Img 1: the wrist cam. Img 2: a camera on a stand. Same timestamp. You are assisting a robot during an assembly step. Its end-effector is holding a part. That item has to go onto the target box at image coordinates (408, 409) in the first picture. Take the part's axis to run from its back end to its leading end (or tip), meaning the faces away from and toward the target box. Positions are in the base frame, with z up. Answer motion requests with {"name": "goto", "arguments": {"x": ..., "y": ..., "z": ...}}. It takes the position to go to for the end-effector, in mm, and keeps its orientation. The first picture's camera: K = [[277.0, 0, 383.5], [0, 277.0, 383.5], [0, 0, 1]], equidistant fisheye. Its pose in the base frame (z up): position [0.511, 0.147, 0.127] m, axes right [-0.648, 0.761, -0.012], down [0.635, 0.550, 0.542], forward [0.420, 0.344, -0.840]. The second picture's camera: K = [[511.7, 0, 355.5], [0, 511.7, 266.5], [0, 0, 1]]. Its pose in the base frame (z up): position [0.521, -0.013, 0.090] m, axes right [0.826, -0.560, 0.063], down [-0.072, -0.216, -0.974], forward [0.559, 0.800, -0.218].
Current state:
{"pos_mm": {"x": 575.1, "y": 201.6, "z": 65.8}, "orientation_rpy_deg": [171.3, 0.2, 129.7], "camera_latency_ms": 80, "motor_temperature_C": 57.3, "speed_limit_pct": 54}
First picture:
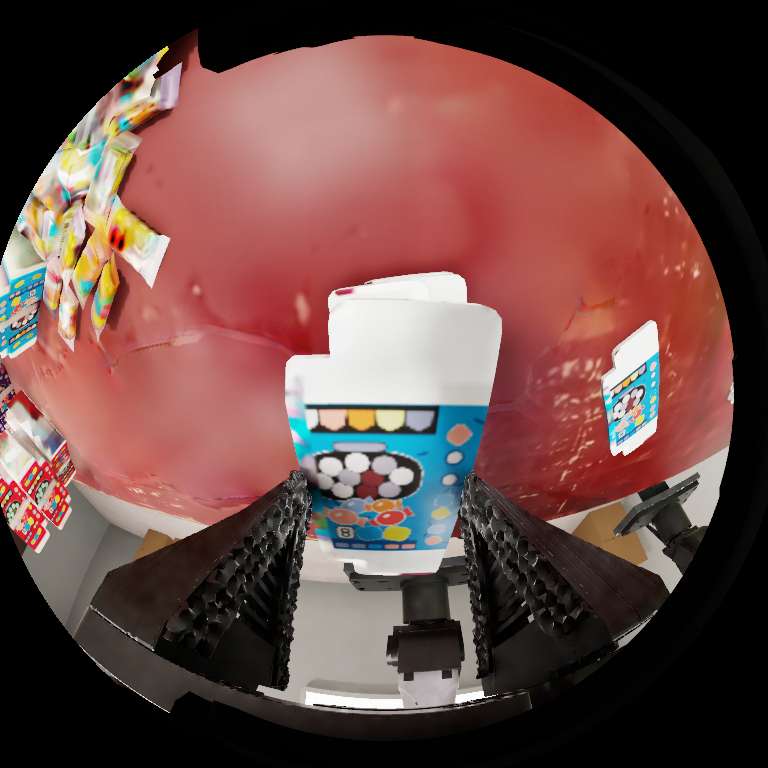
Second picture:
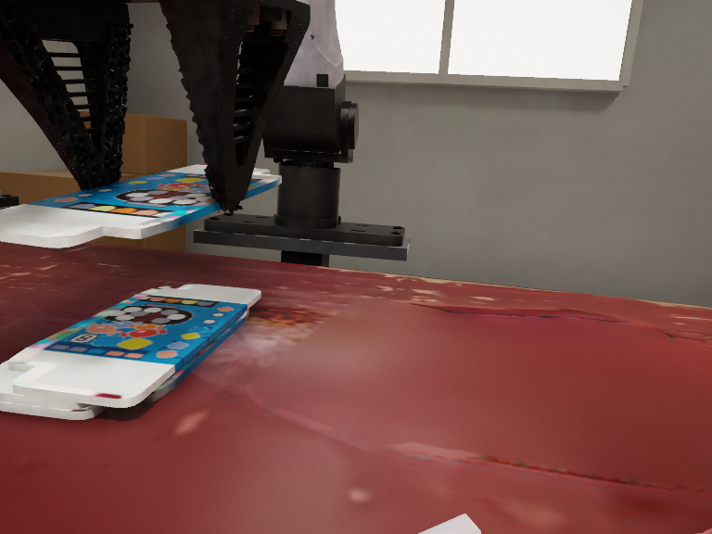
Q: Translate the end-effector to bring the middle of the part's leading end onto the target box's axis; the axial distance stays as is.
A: {"name": "goto", "arguments": {"x": 571.3, "y": 214.7, "z": 65.8}}

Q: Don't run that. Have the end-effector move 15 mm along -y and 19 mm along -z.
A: {"name": "goto", "arguments": {"x": 575.1, "y": 186.6, "z": 46.8}}
